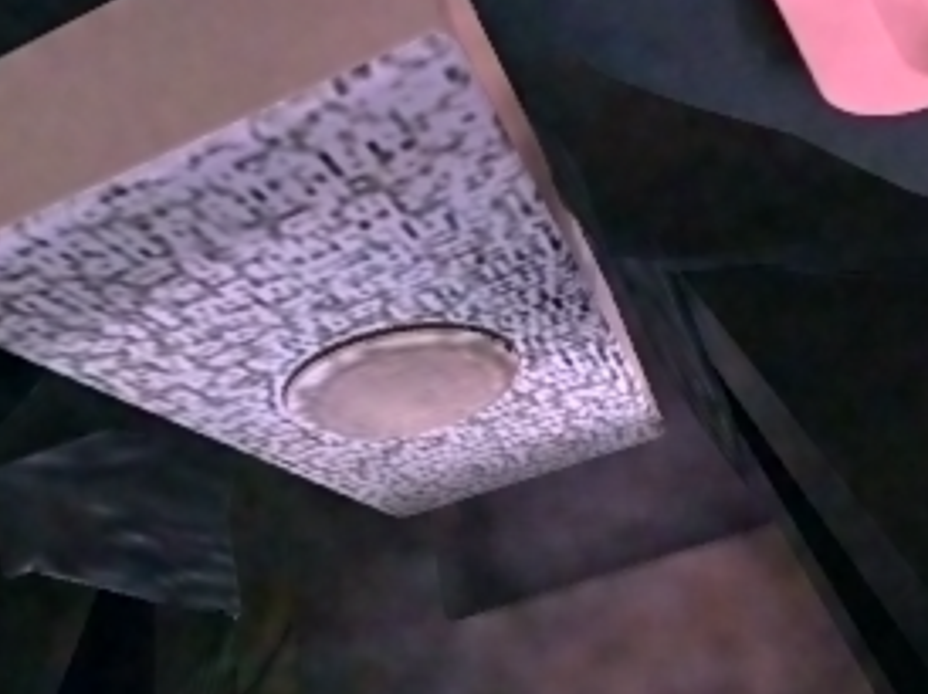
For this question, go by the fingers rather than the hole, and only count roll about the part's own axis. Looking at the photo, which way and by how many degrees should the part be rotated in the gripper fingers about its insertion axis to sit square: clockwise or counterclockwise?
counterclockwise, 2°

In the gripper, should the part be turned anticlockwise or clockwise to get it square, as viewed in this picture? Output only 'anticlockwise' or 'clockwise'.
anticlockwise

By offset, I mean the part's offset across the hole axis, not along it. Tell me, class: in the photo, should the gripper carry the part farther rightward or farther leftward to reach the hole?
It should carry it farther rightward.

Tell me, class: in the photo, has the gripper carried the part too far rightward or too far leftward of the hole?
It has carried it too far leftward.

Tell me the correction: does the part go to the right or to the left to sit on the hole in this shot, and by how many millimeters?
To the right, 7 millimeters

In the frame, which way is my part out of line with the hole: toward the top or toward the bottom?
top

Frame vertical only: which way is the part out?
Toward the top

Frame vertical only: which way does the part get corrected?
Toward the bottom
